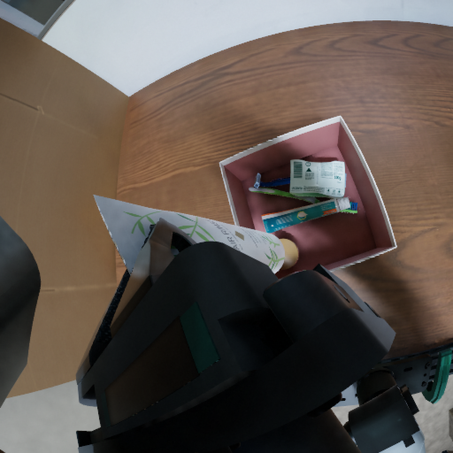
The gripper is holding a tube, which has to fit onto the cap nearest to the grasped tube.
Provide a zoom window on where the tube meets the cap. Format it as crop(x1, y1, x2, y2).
crop(130, 180, 320, 370)
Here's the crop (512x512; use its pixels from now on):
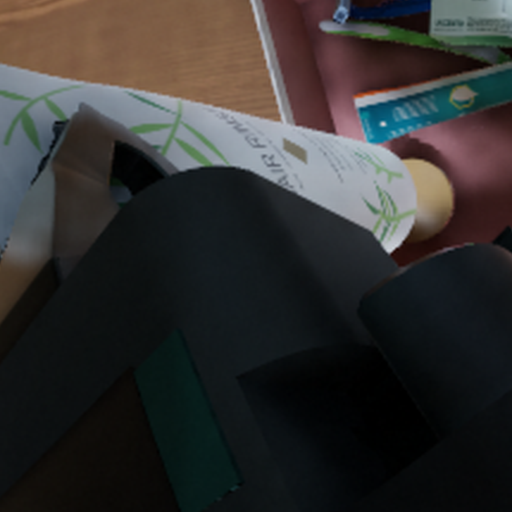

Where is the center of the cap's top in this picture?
(411, 200)

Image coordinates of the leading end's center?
(361, 202)

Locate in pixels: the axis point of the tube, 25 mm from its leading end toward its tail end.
(340, 201)

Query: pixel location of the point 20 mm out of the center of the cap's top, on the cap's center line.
(405, 200)

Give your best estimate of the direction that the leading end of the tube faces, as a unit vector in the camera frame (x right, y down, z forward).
[0.47, 0.12, 0.88]

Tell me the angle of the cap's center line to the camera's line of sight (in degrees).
9 degrees

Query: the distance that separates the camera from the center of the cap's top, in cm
34.3 cm

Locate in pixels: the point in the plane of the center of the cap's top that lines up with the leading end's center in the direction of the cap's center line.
(400, 202)

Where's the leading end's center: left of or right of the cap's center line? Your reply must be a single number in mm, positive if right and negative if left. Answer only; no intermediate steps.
-6

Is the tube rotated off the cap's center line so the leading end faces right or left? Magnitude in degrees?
Right, 4 degrees

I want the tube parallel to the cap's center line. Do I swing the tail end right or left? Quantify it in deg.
Right, 4 degrees
